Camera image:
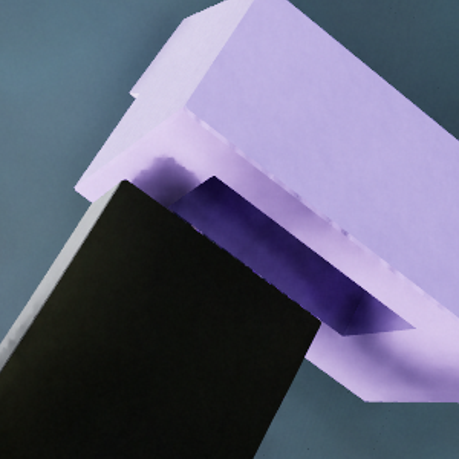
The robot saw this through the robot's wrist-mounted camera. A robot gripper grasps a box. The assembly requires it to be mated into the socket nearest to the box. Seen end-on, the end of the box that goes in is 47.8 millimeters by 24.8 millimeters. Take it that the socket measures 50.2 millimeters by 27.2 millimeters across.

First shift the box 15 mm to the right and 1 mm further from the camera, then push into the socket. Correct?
No. Tilt the box's rear end 3° nearer to the camera, pivoting on its leading end. Then make that move, and slide it straight in.
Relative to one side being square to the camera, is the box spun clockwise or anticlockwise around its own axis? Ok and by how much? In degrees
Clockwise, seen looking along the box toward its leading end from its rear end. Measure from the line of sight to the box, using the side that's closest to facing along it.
clockwise, 17°
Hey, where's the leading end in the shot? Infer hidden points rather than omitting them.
(201, 257)
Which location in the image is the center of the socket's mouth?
(284, 263)
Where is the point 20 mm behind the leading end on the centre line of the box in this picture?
(149, 344)
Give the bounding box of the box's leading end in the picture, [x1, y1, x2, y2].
[87, 176, 323, 324]
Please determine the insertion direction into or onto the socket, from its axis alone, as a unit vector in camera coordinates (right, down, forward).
[0.49, -0.77, 0.40]
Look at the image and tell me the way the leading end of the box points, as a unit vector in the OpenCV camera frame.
[0.50, -0.79, 0.36]
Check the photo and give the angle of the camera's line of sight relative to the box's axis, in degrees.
74°
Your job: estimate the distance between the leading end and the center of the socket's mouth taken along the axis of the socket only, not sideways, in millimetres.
8 mm
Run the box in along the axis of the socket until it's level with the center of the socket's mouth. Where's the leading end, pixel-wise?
(221, 224)
